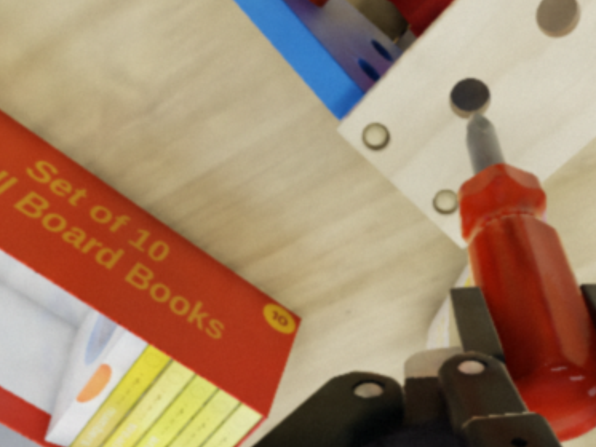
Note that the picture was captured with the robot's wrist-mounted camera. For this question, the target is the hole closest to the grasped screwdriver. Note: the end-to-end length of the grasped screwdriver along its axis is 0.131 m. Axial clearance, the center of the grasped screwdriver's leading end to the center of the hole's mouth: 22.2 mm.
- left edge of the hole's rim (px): x=449, y=100

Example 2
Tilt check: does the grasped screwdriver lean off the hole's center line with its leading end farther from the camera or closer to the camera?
closer
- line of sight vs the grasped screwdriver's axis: 27°
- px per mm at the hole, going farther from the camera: 2.8

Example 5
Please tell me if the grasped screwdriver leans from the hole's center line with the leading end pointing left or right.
left
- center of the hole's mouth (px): x=470, y=99
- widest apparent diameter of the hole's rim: 41 px
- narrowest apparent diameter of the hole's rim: 40 px
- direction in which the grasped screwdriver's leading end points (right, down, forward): [-0.04, -0.65, 0.76]

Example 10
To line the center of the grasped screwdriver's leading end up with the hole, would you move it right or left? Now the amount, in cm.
left, 0.16 cm
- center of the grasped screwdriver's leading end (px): x=475, y=117

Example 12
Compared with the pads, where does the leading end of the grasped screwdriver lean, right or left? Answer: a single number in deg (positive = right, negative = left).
-1
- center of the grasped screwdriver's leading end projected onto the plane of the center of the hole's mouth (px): x=474, y=98
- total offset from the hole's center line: 0.16 cm
